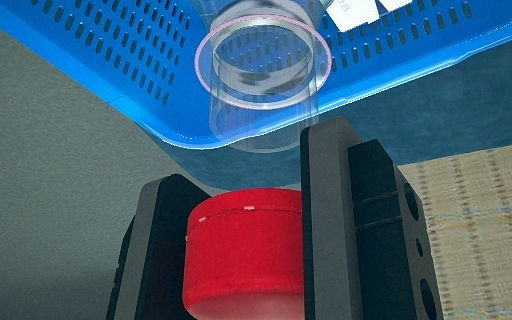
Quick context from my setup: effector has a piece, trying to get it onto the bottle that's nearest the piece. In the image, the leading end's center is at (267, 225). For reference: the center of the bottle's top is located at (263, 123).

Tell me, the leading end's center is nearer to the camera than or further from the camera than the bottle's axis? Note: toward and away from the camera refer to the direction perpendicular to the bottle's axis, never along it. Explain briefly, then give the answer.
Leading end at (267, 225), bottle at (263, 123)
Gap along the axis ≈ 26.3 mm
Pushed straight on, it lands at (266, 116)
Its miss has a component of 7.3 px nearer to the camera
Scale that way ≈ 2.66 px/mm
Offset = 7.3 / 2.66 = 2.7 mm
Answer: Nearer
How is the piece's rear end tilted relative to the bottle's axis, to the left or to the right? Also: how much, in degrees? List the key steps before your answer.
Leading end at (267, 225)
10 mm back along its center line: (267, 276)
If it were straight, that would be at (268, 276)
The difference has a component of 1.4 px to the left
At about 5.49 px/mm, that's 1.4 / 5.49 = 0.3 mm
Its rear end leans asin(0.3 / 10) = 2° that way, so its leading end points to the right
Answer: Left, 2°
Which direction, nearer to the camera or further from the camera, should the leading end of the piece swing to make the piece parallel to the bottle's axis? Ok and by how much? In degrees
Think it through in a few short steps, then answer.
If it were straight, the piece would be seen about 66° from end-on
It's seen about 65° from end-on
Its rear end leans 66 - 65 = 1° nearer to the camera, so its leading end points further from the camera
Answer: Nearer, 1°
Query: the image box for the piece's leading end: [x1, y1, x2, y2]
[188, 187, 347, 255]
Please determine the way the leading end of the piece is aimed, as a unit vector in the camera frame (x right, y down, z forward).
[0.02, -0.85, 0.53]
